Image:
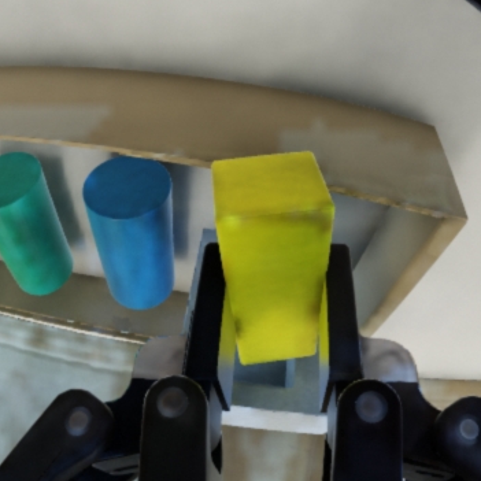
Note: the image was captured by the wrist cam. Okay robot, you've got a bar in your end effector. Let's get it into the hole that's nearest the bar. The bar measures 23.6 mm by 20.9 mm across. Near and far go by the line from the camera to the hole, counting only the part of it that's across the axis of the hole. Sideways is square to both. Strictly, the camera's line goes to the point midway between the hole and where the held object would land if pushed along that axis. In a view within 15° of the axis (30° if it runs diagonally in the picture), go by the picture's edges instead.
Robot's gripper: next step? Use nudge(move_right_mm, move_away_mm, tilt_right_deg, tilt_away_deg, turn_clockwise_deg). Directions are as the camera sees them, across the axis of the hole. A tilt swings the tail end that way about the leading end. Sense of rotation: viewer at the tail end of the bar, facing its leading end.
nudge(-3.3, -1.6, 13, -2, 12)
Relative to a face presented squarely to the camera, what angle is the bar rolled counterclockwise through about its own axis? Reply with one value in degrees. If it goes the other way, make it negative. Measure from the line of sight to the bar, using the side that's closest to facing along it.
7.3
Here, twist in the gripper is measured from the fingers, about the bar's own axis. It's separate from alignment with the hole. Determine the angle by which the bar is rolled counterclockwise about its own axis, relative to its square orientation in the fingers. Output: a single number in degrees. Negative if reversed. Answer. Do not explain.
10.7
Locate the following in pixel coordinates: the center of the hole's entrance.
(256, 349)
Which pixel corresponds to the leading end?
(273, 333)
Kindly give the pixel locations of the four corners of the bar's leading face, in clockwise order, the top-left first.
(234, 311), (303, 302), (316, 355), (240, 366)
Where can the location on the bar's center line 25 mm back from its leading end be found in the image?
(272, 285)
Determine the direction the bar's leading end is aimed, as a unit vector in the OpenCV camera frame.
[0.02, 0.64, 0.76]
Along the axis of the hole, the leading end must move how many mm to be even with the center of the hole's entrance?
13.9 mm
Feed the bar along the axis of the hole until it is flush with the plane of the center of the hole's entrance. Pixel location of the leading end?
(266, 349)
